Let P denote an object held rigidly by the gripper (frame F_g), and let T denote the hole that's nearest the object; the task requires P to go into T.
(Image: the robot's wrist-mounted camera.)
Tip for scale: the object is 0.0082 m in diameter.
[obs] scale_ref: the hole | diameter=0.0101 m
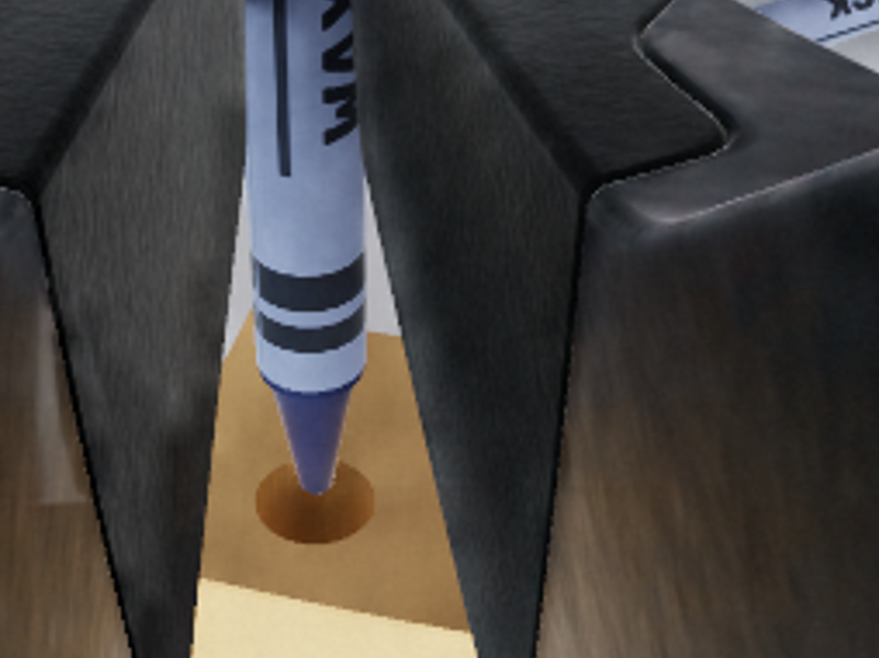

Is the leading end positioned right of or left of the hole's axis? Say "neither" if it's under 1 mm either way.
neither
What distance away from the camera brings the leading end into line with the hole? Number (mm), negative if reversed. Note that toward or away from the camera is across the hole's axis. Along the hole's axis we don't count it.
+2.5
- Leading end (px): (316, 486)
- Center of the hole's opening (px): (315, 500)
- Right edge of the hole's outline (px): (375, 498)
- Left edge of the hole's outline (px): (254, 501)
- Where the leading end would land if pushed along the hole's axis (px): (318, 521)
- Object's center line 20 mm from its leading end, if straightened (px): (309, 299)
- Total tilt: 0°
